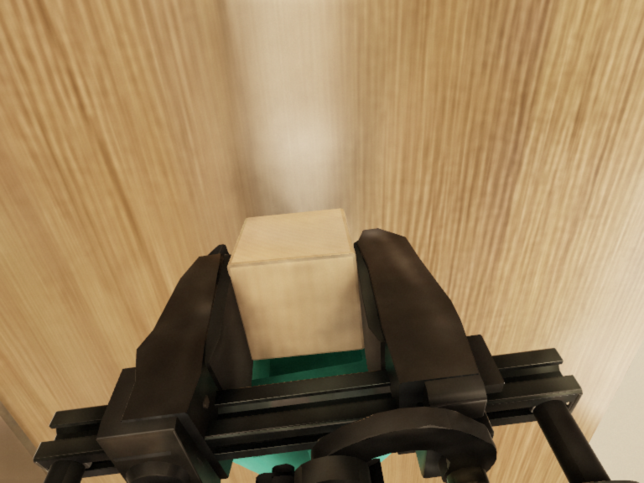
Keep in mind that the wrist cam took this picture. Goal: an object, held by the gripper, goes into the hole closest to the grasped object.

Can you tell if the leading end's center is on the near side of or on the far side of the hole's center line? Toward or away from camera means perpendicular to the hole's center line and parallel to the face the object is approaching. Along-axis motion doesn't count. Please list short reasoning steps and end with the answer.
Leading end at (308, 322), hole at (304, 331)
Gap along the axis ≈ 4.3 mm
Pushed straight in, it lands at (311, 333)
Its miss has a component of 3.8 px to the near side
Scale that way ≈ 2.27 px/mm
Offset = 3.8 / 2.27 = 1.7 mm
Final answer: Near side
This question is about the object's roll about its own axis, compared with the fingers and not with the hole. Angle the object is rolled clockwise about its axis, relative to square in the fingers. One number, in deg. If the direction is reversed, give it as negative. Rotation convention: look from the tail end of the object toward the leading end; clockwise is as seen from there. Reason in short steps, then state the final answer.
Across its leading end, its midline runs from (257, 328) to (359, 317)
Square in the fingers, that would run from (257, 328) to (359, 316)
So it's rolled about 1° clockwise
Final answer: 1
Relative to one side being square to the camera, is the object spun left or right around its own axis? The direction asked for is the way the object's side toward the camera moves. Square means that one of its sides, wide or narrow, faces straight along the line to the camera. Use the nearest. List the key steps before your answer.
Across its leading end, its midline runs from (257, 328) to (359, 317)
Square to the camera, that would run from (256, 331) to (358, 314)
So it's rolled about 6° left
Final answer: Left
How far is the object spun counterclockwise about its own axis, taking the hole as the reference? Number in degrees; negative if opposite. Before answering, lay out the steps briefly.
Across its leading end, its midline runs from (257, 328) to (359, 317)
Matched to the hole, that would run from (257, 328) to (359, 316)
So it's rolled about 1° clockwise
Final answer: -1
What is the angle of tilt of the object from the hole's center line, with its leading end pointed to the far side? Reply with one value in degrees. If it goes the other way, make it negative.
-6
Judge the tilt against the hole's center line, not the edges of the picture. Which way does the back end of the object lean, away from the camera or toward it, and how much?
Away from the camera, 6 degrees.
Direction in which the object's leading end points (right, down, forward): [0.11, 0.91, 0.41]
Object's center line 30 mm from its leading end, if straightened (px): (285, 238)
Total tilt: 8°
